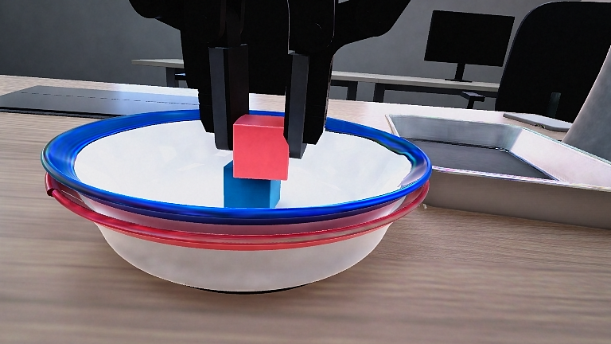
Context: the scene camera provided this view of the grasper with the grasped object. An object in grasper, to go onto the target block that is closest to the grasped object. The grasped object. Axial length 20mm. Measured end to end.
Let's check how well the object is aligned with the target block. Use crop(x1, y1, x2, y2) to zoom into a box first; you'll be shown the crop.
crop(180, 60, 320, 200)
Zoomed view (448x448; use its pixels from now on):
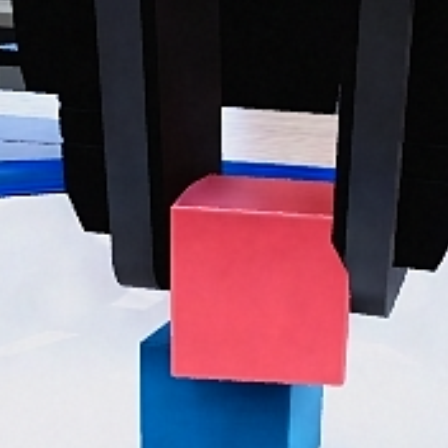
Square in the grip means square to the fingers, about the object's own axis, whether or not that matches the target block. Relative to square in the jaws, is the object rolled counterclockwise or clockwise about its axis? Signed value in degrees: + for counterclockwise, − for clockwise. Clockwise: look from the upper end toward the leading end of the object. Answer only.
+9
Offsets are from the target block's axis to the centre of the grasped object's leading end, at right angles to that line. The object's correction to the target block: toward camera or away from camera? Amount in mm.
Away from camera, 11.7 mm.
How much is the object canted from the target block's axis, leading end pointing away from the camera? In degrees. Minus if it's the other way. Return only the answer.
+1
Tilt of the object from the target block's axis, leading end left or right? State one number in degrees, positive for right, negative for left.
0
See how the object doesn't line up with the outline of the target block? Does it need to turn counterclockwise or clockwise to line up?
clockwise
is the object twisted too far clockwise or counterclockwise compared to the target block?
counterclockwise
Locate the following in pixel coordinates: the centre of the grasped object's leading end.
(266, 354)
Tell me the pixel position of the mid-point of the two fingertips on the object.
(272, 223)
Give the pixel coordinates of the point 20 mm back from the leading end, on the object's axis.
(270, 196)
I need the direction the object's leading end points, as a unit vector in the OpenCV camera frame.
[-0.07, 0.94, 0.34]
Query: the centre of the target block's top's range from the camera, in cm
14.5 cm
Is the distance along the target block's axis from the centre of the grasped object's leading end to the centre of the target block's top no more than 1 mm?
Yes
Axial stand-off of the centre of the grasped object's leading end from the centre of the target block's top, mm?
0.4 mm
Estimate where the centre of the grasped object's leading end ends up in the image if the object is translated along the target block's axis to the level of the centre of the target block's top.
(266, 357)
